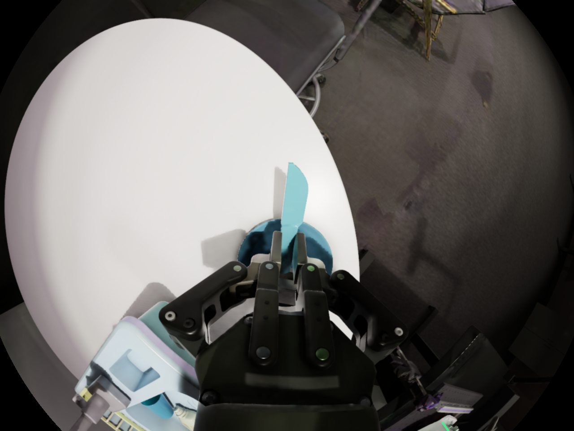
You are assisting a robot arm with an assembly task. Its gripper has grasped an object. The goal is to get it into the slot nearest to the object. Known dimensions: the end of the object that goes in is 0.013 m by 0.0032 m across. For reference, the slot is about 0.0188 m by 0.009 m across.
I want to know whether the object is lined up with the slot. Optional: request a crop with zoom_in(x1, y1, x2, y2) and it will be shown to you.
zoom_in(230, 200, 330, 300)
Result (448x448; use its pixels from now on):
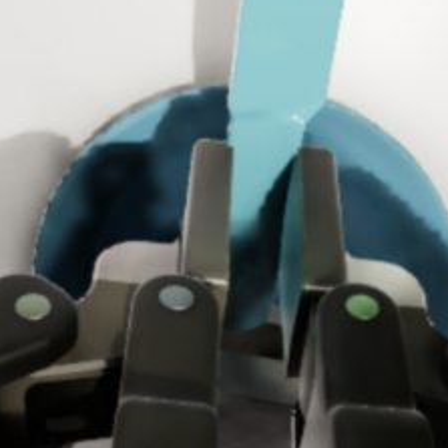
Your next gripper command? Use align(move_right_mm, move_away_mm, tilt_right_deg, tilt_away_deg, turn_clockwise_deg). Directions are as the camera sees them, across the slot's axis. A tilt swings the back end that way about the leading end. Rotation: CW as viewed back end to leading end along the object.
align(2.2, 0.1, 1, -6, 11)
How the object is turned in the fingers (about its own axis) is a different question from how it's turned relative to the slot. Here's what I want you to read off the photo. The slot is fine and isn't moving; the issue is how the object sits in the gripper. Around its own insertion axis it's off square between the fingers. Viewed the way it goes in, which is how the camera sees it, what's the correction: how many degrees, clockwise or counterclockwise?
4 degrees clockwise
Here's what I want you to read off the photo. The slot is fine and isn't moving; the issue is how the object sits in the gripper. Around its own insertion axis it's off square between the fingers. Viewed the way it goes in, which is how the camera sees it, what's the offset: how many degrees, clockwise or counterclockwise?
4 degrees counterclockwise
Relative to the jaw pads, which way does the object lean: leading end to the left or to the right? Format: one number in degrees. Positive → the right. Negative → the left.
+1
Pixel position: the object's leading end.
[236, 326]
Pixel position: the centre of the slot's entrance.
[245, 336]
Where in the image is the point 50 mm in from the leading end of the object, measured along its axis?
[264, 136]
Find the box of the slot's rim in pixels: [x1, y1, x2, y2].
[196, 310, 292, 361]
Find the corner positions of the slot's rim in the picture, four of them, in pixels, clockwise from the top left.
[204, 310], [292, 327], [286, 361], [196, 344]
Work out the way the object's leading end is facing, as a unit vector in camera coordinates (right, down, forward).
[-0.11, 0.82, 0.55]
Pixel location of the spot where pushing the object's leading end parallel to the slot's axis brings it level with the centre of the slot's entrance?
[234, 334]
